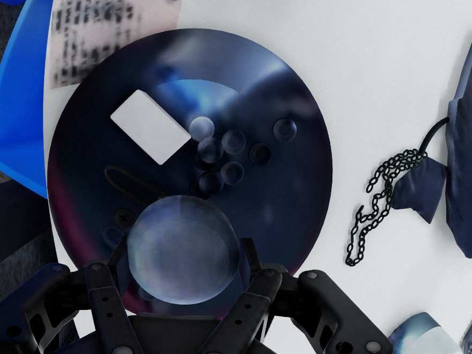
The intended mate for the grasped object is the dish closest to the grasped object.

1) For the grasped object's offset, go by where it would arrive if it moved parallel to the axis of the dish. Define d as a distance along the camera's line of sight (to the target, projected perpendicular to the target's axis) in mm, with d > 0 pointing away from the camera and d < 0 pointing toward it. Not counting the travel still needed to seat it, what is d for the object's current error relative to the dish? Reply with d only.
17.3
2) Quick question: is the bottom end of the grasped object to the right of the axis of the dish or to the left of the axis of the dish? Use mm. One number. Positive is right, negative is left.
7.1
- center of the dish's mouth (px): x=184, y=198
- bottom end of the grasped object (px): x=182, y=244
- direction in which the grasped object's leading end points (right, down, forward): [-0.02, -0.07, 1.00]
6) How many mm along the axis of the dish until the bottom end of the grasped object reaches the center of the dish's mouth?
Unclear from this far: about 27 to 48 mm. A closer look would help.
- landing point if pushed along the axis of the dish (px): x=187, y=221
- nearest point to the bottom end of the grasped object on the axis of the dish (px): x=178, y=217
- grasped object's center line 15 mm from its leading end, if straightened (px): x=180, y=256
